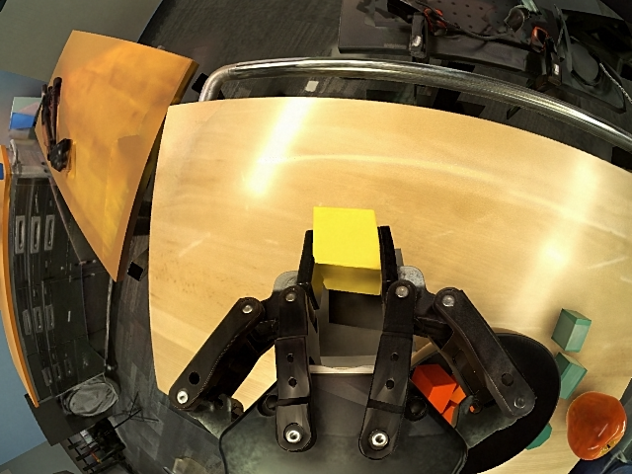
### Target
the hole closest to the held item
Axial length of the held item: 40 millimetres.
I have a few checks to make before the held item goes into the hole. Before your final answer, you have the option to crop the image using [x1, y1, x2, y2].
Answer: [270, 190, 430, 350]
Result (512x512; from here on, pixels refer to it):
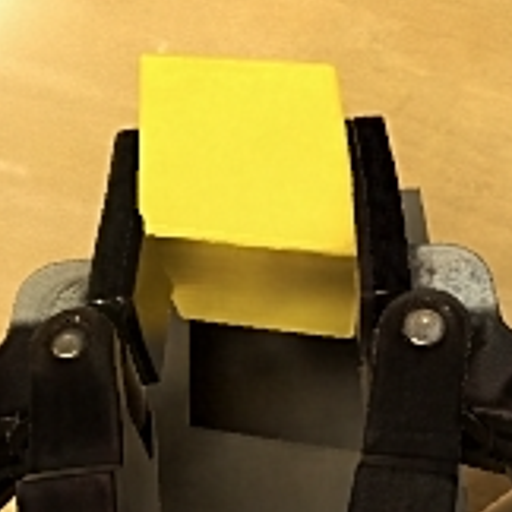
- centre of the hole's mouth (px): x=277, y=352
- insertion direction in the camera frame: [0.09, 0.61, 0.78]
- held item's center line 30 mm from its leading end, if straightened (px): x=263, y=152
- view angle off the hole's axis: 25°
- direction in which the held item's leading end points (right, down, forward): [0.19, 0.49, 0.85]
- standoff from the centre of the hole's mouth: 5.7 mm
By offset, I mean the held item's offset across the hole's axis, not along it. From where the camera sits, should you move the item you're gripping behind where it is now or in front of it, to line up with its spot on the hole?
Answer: In front
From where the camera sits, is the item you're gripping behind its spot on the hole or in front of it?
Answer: Behind
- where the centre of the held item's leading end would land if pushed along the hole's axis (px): x=261, y=263
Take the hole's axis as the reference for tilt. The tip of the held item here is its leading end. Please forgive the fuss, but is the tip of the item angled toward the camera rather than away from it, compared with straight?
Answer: No
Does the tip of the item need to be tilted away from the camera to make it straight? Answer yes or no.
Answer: no
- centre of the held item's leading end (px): x=261, y=248
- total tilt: 9°
